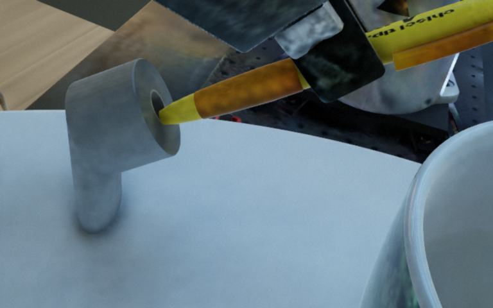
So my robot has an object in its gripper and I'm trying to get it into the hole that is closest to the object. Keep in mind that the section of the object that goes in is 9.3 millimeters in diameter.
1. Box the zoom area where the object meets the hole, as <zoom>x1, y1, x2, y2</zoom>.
<zoom>110, 80, 230, 200</zoom>
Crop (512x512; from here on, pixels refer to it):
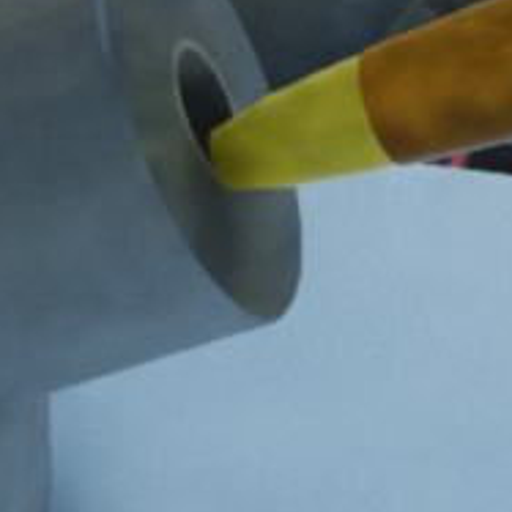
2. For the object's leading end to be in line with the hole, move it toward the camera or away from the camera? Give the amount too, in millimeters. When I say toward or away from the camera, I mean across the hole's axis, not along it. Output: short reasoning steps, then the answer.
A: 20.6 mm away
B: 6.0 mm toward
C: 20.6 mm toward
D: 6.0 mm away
Leading end at (218, 161), hole at (209, 114)
Gap along the axis ≈ 1.4 mm
Pushed straight in, it lands at (203, 166)
Its miss has a component of 23.9 px toward the camera
Scale that way ≈ 3.99 px/mm
Offset = 23.9 / 3.99 = 6.0 mm
So: D
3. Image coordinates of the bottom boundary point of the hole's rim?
(233, 179)
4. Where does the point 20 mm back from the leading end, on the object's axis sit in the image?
(442, 88)
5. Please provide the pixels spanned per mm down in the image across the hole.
11.9
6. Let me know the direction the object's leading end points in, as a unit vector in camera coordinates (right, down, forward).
[-0.94, 0.28, 0.21]
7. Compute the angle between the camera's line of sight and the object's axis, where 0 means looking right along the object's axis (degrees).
70°
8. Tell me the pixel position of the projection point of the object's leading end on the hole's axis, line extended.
(224, 109)
